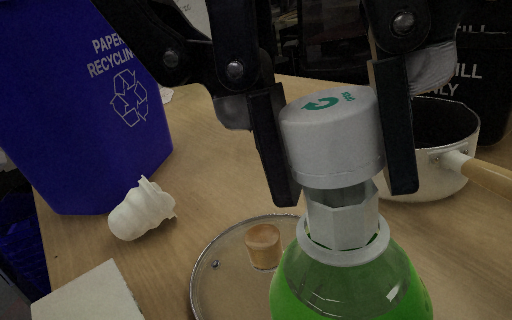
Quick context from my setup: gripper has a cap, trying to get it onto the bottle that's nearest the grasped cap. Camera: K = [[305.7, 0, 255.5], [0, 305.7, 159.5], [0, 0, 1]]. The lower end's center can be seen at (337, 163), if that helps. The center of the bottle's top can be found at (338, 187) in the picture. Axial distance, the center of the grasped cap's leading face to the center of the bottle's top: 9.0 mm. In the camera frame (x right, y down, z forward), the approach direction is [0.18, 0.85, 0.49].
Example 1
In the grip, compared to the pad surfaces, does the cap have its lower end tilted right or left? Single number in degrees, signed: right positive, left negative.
-0.1
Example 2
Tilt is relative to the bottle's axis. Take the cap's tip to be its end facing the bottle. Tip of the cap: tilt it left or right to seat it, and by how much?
Left by 6.4°
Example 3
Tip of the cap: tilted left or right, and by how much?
Right by 6.4°
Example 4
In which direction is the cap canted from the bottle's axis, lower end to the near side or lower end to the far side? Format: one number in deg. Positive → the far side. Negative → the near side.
-3.6
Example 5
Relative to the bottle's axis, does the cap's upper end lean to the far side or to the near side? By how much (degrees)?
Far side, 3.6°
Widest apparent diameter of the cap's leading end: 97 px
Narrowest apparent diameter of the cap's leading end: 45 px
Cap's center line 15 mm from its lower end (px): (328, 120)
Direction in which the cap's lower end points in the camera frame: [0.27, 0.87, 0.41]
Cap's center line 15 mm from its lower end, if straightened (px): (334, 120)
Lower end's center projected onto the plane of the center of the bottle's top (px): (338, 186)
